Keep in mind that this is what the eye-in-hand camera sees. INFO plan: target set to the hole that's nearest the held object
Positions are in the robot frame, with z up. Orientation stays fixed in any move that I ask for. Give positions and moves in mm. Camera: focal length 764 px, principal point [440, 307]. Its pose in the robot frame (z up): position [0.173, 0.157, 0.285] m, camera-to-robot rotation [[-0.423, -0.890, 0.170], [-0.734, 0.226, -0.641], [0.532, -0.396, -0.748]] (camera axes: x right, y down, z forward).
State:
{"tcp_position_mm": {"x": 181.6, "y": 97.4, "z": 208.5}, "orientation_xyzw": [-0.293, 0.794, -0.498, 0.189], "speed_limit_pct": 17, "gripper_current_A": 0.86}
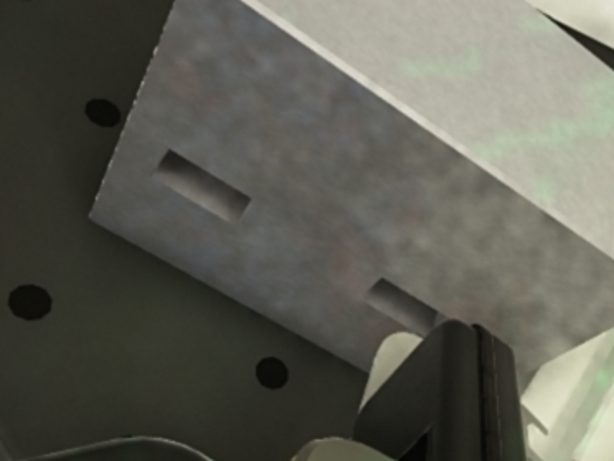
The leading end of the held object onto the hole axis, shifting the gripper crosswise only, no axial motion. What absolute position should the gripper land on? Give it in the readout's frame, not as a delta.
{"x": 183.1, "y": 98.8, "z": 207.8}

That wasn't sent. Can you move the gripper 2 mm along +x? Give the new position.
{"x": 183.6, "y": 97.4, "z": 208.5}

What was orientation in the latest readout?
[-0.293, 0.794, -0.498, 0.189]
